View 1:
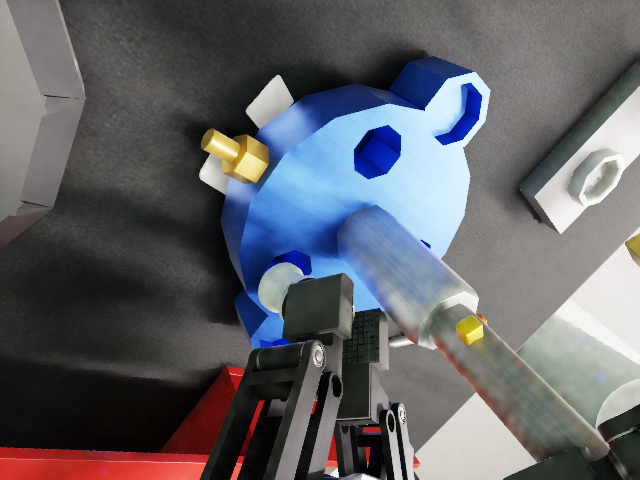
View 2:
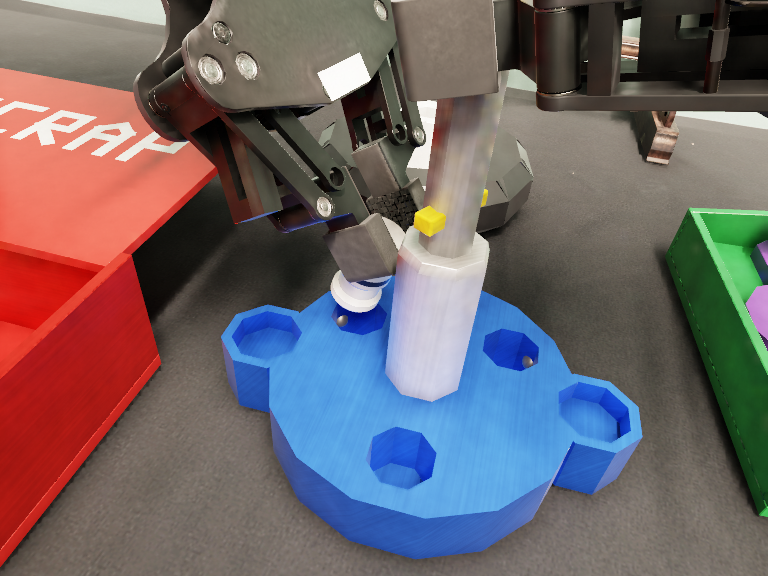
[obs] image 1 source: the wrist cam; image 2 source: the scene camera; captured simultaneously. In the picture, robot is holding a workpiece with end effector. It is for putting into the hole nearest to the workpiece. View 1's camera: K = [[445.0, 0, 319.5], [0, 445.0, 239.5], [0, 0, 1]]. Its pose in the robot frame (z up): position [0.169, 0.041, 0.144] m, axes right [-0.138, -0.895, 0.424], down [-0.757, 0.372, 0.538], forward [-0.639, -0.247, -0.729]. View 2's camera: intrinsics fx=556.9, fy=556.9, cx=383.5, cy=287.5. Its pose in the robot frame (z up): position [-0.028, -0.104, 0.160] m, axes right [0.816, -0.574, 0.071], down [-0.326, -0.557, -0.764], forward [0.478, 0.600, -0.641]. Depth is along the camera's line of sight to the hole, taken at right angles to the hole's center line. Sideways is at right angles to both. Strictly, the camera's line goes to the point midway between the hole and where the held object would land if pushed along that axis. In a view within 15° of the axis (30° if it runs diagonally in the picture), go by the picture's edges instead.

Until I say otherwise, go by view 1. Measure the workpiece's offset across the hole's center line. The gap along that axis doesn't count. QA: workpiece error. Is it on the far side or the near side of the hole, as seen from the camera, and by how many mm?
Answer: Near side, 3 mm
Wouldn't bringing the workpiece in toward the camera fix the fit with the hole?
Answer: No
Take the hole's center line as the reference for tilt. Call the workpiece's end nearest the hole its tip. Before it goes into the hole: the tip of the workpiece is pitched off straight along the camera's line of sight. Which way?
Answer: Away from the lens
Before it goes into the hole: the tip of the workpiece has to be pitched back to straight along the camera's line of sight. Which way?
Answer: Toward the lens
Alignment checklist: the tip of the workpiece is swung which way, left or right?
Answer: left
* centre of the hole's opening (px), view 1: [288, 272]
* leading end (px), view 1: [277, 284]
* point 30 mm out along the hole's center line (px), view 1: [323, 327]
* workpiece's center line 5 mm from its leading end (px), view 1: [285, 289]
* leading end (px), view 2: [353, 294]
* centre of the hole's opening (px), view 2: [359, 315]
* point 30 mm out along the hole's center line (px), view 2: [363, 247]
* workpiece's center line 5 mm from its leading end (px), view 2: [357, 285]
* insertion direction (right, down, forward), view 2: [-0.07, 0.76, 0.64]
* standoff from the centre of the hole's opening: 5 mm
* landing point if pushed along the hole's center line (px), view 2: [353, 304]
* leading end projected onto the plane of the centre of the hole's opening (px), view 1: [272, 276]
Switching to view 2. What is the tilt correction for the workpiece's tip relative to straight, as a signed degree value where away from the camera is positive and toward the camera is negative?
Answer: -9°
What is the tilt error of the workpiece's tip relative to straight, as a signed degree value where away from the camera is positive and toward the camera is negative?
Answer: +9°
